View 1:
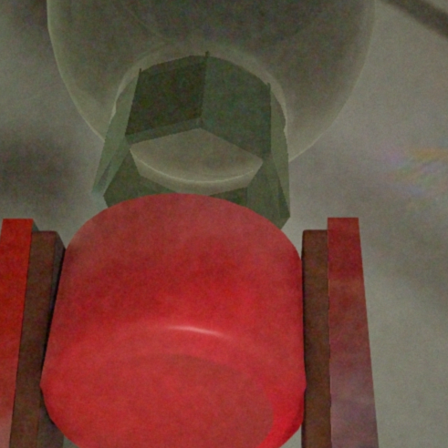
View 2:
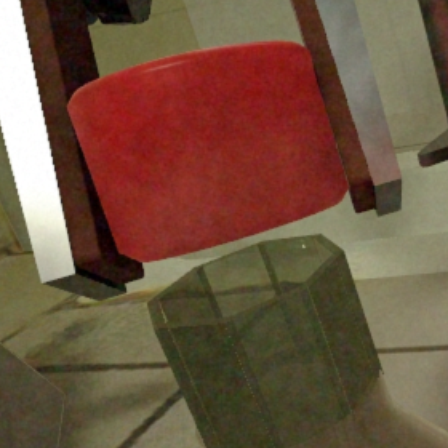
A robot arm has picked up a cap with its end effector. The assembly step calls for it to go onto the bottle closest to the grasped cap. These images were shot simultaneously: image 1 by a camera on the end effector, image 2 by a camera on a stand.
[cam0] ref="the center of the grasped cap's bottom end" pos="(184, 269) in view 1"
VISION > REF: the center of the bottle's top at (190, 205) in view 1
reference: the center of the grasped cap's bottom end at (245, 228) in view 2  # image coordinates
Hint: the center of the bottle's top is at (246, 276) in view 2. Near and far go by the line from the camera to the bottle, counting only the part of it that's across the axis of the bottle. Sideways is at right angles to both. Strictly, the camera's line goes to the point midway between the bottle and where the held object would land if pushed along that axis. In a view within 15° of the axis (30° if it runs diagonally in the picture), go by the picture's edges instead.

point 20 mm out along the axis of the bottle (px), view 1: (181, 298)
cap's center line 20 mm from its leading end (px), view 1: (174, 394)
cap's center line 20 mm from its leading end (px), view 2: (199, 88)
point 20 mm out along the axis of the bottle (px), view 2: (191, 131)
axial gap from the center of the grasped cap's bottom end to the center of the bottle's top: 4 mm
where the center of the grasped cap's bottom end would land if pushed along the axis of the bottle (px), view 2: (255, 255)
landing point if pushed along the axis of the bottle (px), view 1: (186, 251)

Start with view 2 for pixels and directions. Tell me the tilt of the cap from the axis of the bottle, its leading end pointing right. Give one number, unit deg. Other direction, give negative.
-2

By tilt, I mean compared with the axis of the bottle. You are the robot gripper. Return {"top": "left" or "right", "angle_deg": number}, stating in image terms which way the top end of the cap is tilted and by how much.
{"top": "right", "angle_deg": 2}

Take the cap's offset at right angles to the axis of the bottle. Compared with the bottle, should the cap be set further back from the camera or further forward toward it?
Further forward

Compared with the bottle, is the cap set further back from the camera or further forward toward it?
Further back

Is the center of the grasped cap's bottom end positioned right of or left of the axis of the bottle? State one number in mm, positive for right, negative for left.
2

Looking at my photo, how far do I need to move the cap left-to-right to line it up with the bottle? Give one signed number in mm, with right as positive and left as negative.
-2 mm

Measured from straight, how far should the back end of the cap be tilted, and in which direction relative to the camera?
11°, toward the camera

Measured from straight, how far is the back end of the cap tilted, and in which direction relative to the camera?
11°, away from the camera
